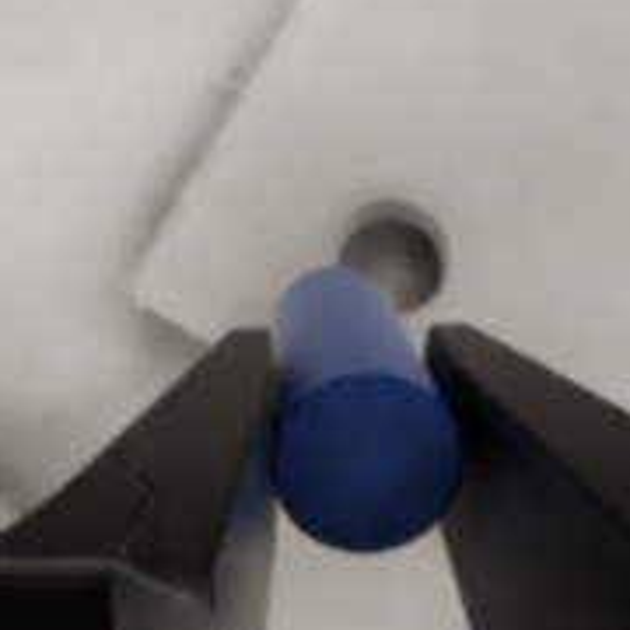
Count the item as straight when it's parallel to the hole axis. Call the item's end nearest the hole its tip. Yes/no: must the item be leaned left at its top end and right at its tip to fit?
yes
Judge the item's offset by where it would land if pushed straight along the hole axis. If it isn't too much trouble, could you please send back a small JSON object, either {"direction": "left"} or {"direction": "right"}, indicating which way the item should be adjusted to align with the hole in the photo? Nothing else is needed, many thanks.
{"direction": "right"}
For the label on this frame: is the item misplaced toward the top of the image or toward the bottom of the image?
Bottom
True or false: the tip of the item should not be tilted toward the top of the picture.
True
